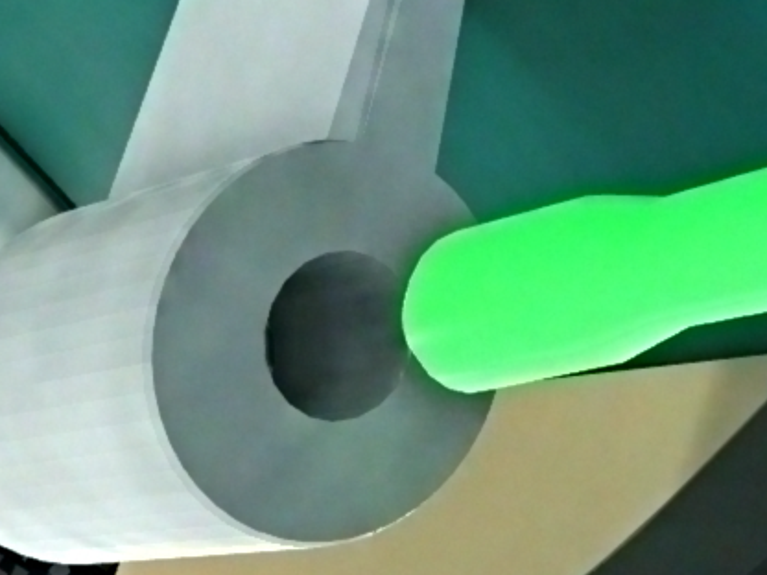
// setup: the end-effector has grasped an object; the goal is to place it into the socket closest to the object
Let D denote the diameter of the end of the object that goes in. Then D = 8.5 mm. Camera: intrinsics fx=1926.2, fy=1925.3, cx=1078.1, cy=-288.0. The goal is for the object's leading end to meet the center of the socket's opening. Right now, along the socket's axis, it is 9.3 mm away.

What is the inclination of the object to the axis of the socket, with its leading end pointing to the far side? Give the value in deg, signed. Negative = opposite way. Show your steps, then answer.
Leading end at (441, 316)
20 mm back along its center line: (696, 256)
If it were straight, that would be at (676, 273)
The difference has a component of 22.5 px to the far side
At about 15.87 px/mm, that's 22.5 / 15.87 = 1.4 mm
Its rear end leans asin(1.4 / 20) = 4° that way, so its leading end points to the near side
Answer: -4
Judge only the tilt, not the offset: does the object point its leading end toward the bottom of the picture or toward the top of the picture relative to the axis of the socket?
down
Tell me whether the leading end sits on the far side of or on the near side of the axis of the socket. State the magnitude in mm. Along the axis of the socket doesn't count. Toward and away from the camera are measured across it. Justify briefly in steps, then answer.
Leading end at (441, 316), socket at (341, 334)
Gap along the axis ≈ 9.3 mm
Pushed straight in, it lands at (349, 333)
Its miss has a component of 7.7 px to the far side
Scale that way ≈ 16.04 px/mm
Offset = 7.7 / 16.04 = 0.5 mm
Answer: far side, 0.5 mm
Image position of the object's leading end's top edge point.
(434, 251)
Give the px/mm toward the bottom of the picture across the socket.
17.9
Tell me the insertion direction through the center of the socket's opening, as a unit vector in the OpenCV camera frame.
[-0.77, 0.29, 0.57]
